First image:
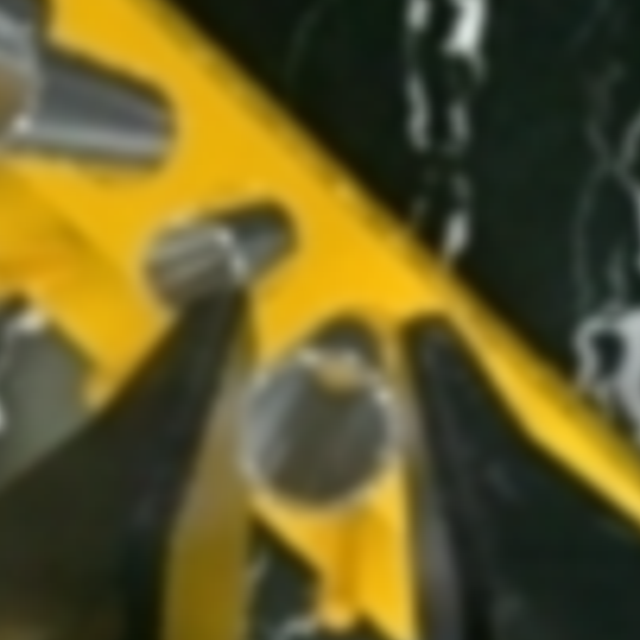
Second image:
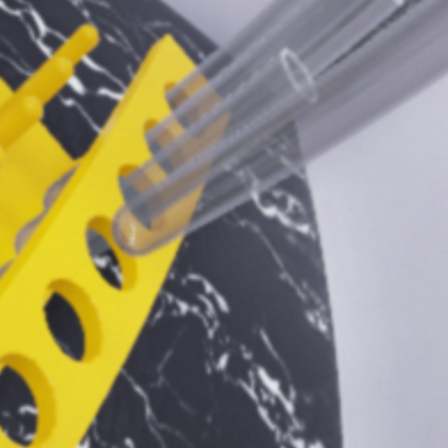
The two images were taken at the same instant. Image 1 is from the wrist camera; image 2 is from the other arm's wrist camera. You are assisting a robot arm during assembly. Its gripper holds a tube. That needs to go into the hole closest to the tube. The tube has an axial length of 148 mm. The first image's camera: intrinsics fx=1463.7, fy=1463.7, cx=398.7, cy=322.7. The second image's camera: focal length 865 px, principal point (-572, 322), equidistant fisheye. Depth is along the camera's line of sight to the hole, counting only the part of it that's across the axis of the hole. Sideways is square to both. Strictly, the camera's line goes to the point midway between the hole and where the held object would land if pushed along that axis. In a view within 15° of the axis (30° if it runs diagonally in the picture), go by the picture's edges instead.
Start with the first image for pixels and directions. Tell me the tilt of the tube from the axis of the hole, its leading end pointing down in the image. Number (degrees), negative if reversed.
4
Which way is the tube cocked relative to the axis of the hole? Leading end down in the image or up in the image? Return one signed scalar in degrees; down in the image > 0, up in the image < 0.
4
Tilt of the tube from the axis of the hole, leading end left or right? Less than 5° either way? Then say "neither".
neither
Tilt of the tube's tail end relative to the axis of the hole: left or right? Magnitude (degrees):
right, 2°
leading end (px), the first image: (344, 352)
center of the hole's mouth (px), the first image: (362, 358)
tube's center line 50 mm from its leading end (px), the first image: (339, 368)
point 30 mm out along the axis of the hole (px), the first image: (357, 380)
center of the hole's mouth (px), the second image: (113, 252)
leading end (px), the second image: (117, 239)
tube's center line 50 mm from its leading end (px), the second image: (256, 157)
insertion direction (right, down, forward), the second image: [-0.09, 0.36, 0.93]
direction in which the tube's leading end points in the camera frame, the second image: [-0.16, 0.32, 0.93]
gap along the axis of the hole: 2 mm
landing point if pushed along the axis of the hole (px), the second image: (113, 242)
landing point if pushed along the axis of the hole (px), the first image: (345, 351)
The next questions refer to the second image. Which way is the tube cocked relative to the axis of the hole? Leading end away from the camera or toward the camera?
toward
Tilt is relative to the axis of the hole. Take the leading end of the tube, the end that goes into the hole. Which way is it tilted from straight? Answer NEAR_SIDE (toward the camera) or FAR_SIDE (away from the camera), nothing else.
NEAR_SIDE
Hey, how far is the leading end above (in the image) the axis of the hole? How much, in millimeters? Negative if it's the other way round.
2
